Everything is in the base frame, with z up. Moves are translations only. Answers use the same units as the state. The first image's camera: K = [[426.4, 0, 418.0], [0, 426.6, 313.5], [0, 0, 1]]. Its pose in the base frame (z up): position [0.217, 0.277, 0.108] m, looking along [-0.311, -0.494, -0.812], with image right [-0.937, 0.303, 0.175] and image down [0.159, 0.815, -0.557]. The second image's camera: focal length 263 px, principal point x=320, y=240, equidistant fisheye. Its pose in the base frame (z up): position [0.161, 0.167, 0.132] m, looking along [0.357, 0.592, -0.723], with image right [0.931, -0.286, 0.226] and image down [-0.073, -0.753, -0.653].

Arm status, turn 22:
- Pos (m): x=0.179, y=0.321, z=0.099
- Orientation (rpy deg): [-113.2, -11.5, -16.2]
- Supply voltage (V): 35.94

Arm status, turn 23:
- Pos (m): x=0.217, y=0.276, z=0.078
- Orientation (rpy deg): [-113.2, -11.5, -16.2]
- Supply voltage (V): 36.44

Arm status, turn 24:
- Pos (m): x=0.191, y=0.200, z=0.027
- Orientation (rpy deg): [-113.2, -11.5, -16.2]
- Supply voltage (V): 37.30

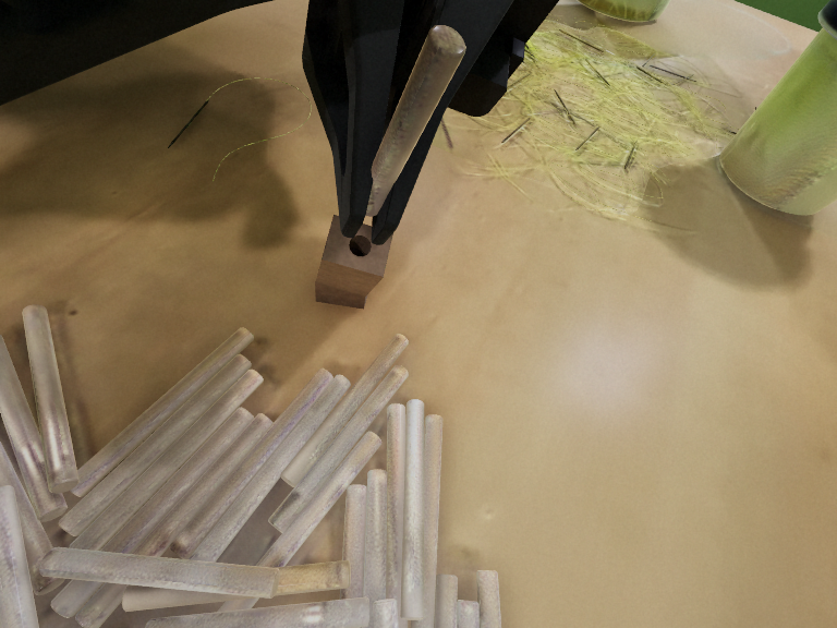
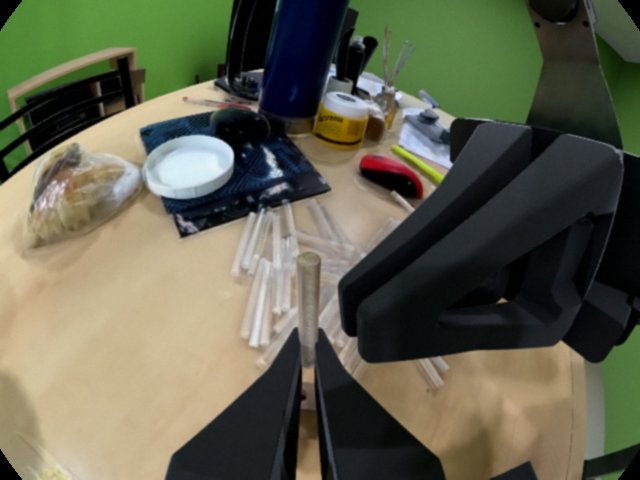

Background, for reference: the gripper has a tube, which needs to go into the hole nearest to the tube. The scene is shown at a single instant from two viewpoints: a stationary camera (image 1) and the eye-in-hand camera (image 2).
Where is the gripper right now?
x=0.191, y=0.200, z=0.027
